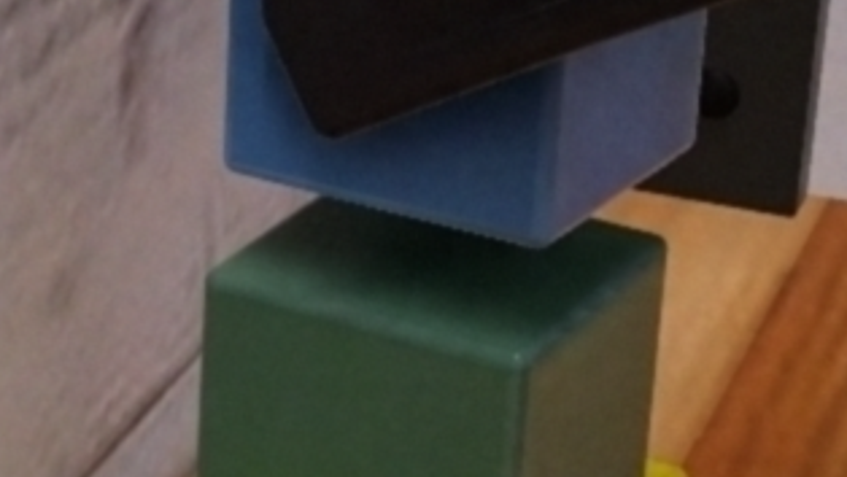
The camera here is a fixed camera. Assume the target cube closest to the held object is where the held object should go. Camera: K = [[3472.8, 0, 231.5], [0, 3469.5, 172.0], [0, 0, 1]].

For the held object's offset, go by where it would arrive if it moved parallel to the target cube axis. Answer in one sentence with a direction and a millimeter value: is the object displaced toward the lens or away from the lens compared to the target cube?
It is displaced 1 mm away from the lens.
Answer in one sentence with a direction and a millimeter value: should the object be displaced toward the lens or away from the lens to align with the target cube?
It should be displaced 1 mm toward the lens.
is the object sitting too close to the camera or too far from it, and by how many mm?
too far from the camera, 1 mm
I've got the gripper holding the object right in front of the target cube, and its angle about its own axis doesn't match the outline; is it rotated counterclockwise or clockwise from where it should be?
It's rotated 2° clockwise from where it should be.
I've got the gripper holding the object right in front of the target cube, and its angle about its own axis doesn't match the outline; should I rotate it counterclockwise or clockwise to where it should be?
Rotate it 2° counterclockwise.
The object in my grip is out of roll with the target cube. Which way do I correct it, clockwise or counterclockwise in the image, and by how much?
Counterclockwise, by 2°.
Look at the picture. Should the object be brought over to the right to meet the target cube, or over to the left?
left
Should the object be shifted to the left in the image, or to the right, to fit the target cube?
It should be shifted to the left.
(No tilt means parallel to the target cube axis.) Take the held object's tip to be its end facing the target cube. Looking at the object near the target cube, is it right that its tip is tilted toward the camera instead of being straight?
Yes
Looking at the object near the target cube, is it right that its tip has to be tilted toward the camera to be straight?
No
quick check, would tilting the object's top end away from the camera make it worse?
yes
